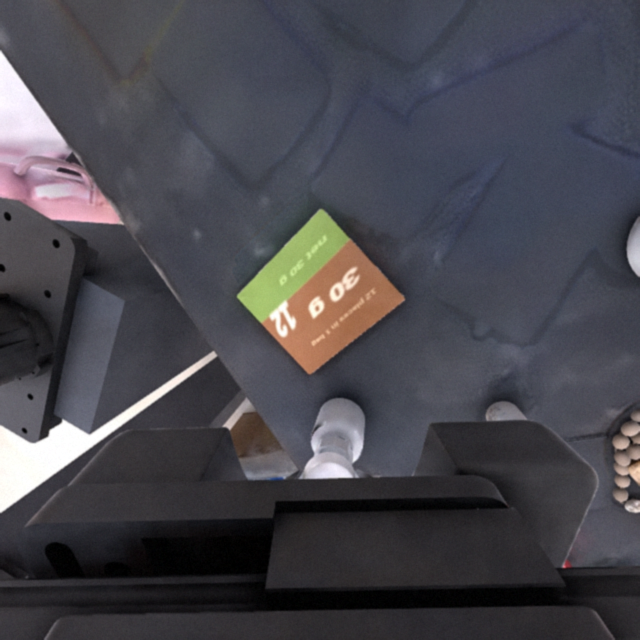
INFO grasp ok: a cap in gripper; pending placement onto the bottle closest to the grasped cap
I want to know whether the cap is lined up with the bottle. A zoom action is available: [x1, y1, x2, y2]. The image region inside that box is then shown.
[280, 410, 380, 510]
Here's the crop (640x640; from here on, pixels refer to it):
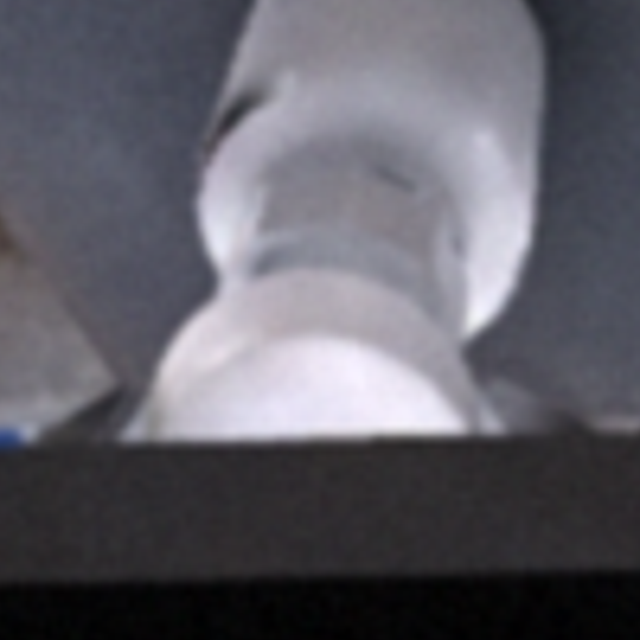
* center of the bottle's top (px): x=337, y=325
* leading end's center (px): x=313, y=423
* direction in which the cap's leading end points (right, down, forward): [0.02, -0.04, 1.00]
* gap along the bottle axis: 11.6 mm
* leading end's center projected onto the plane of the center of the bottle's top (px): x=333, y=320
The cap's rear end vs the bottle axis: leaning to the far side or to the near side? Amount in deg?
14° to the near side
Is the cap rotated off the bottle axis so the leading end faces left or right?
left
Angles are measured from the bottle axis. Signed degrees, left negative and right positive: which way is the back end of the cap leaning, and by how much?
+7°
